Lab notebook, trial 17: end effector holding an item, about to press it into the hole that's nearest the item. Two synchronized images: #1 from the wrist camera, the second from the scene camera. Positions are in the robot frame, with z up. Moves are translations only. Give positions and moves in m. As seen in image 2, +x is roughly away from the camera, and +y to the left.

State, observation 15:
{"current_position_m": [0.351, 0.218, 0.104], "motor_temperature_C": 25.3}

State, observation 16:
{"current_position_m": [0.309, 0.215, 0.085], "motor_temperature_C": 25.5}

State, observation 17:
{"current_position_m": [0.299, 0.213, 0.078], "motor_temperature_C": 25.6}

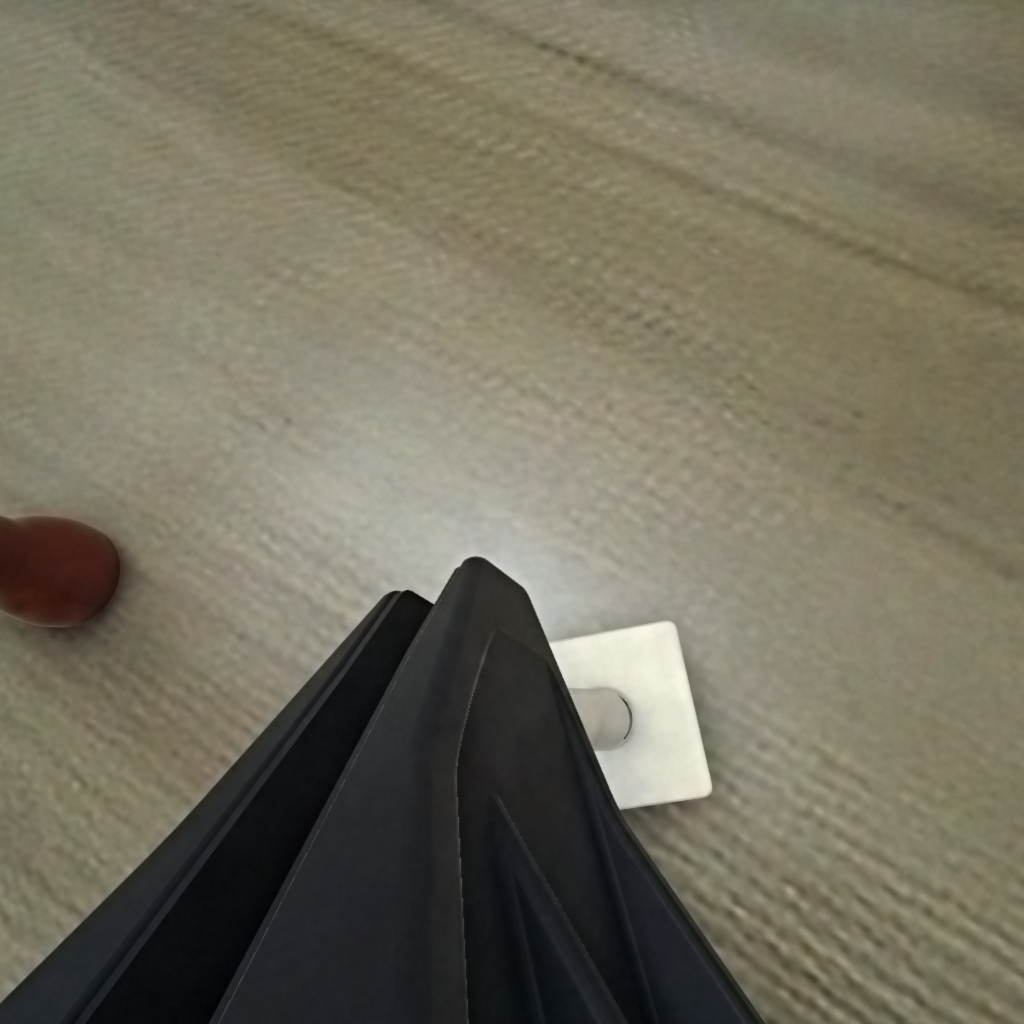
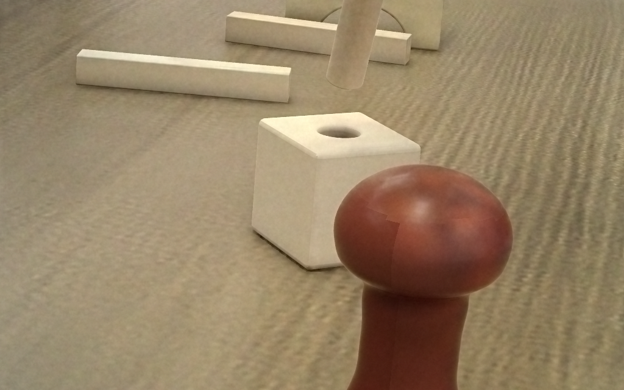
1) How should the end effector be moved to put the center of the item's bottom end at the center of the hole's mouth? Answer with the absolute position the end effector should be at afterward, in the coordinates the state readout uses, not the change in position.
[0.299, 0.213, 0.066]
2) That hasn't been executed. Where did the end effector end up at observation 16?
[0.309, 0.215, 0.085]
